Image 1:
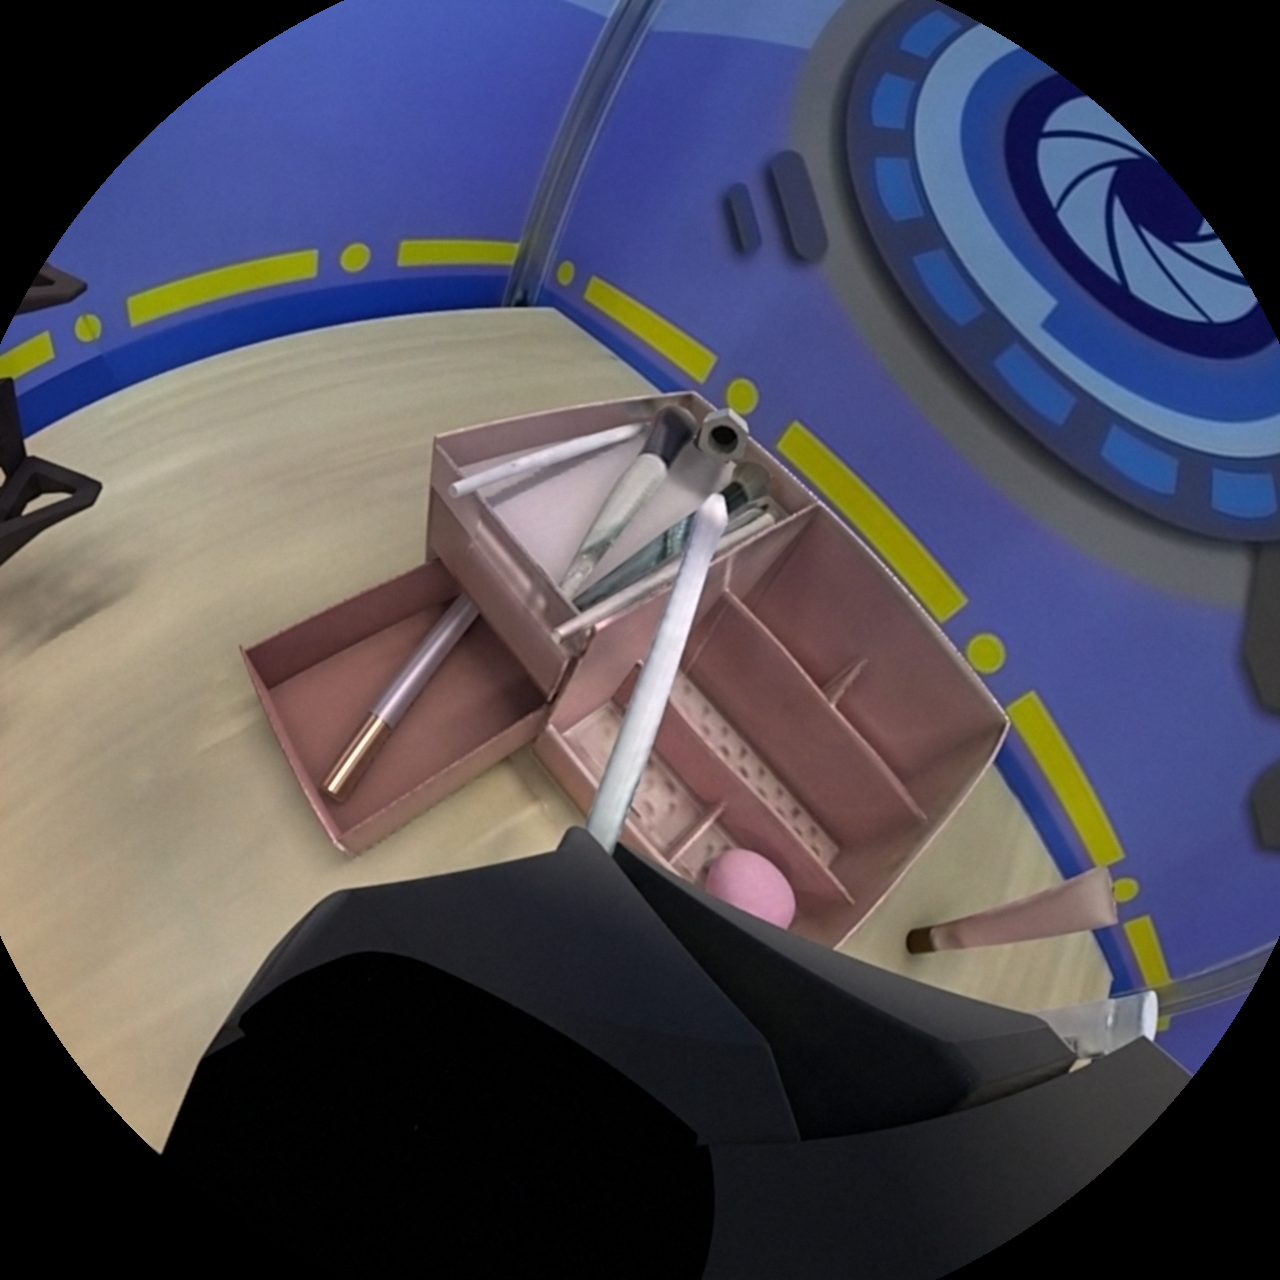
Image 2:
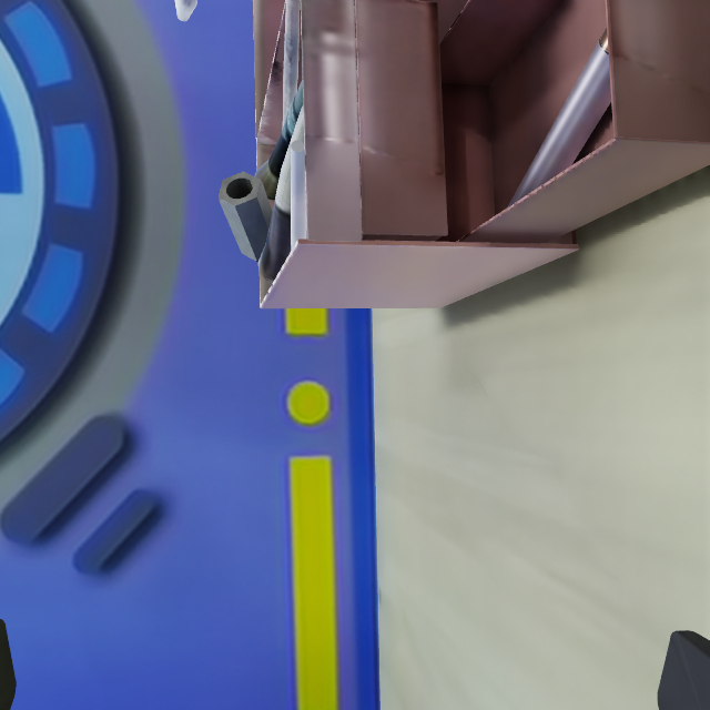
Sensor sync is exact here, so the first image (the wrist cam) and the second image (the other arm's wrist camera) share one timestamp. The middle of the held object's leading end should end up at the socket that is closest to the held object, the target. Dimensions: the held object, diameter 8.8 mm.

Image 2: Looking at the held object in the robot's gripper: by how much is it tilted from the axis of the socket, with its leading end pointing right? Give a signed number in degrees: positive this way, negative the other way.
-28
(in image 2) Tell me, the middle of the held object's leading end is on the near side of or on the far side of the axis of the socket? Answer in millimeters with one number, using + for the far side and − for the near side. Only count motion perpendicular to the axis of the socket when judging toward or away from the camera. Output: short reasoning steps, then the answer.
Leading end at (182, 18), socket at (239, 188)
Gap along the axis ≈ 94.6 mm
Pushed straight in, it lands at (244, 184)
Its miss has a component of 2.3 px to the far side
Scale that way ≈ 1.39 px/mm
Offset = 2.3 / 1.39 = 1.7 mm
Final answer: 1.7
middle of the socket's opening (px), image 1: (722, 439)
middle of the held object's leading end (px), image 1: (717, 498)
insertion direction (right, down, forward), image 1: [0.18, -0.52, 0.83]
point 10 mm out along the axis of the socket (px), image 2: (234, 174)
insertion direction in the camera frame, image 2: [0.12, 0.49, 0.86]
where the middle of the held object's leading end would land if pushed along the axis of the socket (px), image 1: (724, 447)
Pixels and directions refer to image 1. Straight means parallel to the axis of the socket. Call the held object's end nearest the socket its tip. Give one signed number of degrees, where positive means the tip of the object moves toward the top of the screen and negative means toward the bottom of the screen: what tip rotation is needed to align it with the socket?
-26
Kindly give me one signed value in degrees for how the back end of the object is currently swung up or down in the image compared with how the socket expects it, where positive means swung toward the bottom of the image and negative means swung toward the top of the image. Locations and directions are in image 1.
+26°
